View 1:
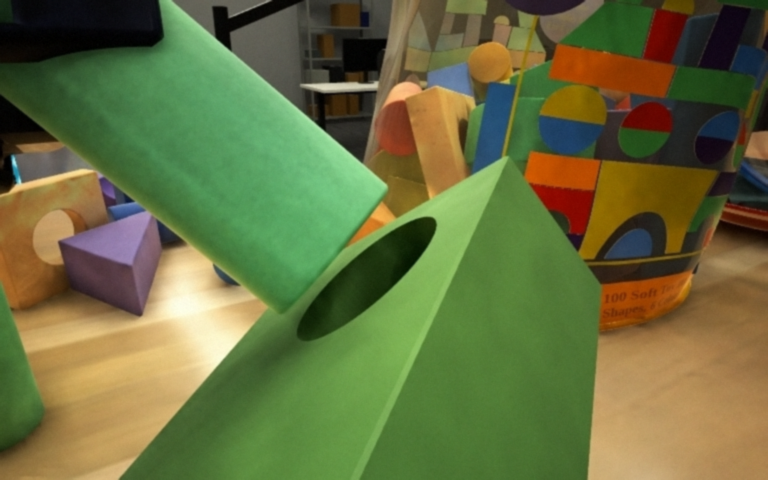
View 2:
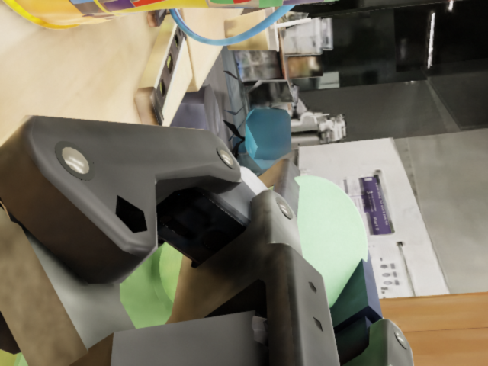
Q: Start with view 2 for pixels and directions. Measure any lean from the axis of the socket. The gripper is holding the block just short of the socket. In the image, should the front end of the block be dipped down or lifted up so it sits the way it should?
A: up
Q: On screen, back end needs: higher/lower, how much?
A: Lower, 3°
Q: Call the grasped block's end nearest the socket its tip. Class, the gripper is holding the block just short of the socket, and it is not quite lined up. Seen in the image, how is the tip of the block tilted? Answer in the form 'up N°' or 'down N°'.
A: down 3°
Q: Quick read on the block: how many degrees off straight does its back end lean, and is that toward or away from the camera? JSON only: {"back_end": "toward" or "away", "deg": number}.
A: {"back_end": "toward", "deg": 11}
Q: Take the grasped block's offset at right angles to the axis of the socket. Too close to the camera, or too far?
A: Too close.
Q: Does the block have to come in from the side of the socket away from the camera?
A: No
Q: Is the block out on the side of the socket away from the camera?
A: No
